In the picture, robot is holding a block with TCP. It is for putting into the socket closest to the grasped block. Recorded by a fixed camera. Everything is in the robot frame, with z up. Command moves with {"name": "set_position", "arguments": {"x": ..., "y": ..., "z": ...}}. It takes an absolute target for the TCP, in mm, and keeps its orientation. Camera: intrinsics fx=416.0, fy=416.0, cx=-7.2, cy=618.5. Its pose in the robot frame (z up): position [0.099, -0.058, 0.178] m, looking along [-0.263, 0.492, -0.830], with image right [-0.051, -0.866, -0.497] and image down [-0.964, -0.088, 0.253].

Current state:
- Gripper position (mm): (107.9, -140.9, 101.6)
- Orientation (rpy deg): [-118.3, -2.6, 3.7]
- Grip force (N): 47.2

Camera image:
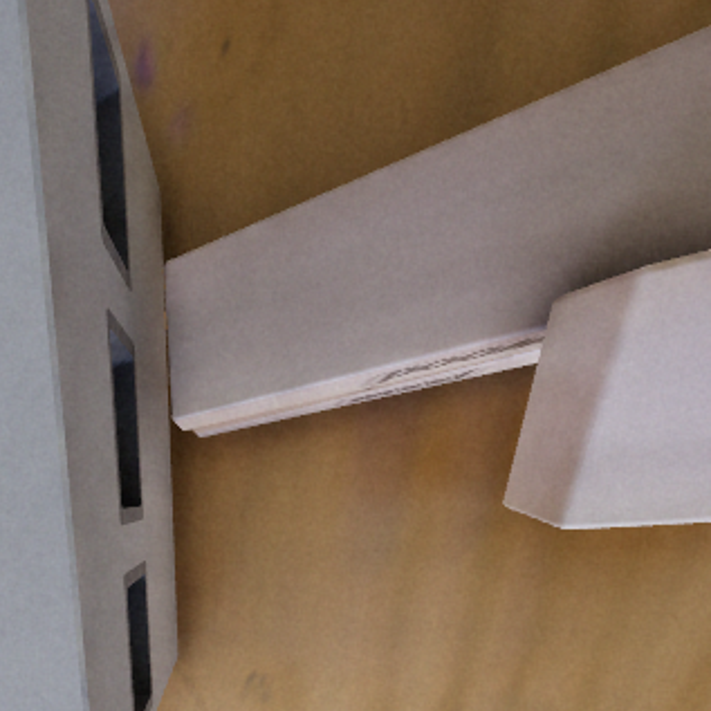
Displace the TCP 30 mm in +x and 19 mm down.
{"name": "set_position", "arguments": {"x": 137.9, "y": -140.9, "z": 82.6}}
